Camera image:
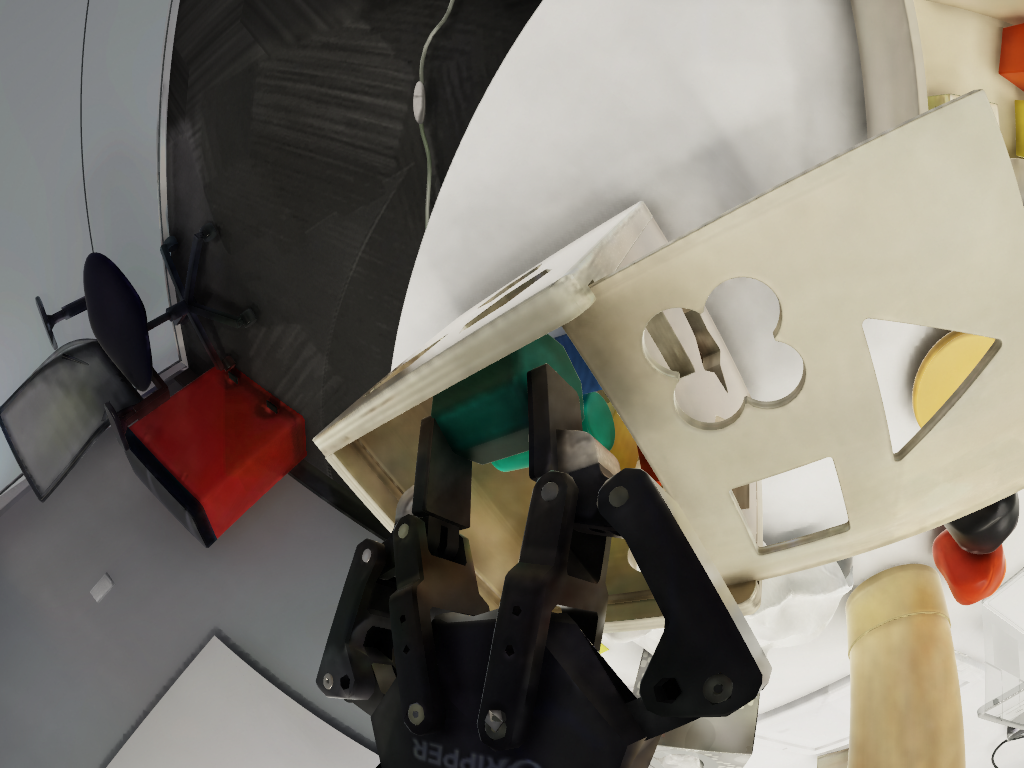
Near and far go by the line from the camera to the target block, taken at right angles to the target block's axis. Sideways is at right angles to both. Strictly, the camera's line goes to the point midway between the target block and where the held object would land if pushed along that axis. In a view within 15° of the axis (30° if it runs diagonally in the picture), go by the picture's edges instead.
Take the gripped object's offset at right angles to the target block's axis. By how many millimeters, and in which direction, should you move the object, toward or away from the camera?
2.5 mm away from the camera
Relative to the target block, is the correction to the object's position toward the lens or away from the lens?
Away from the lens
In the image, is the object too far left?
Yes
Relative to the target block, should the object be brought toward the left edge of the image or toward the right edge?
It should be brought toward the right edge.
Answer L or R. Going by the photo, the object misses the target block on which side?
L
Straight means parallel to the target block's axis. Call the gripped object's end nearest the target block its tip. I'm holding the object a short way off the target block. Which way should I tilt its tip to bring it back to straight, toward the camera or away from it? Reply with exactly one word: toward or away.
toward
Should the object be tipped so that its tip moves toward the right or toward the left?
Its tip should move toward the left.
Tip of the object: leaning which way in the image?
Right
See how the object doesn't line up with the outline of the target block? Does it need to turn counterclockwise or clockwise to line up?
clockwise
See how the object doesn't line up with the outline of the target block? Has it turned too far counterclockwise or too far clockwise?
counterclockwise
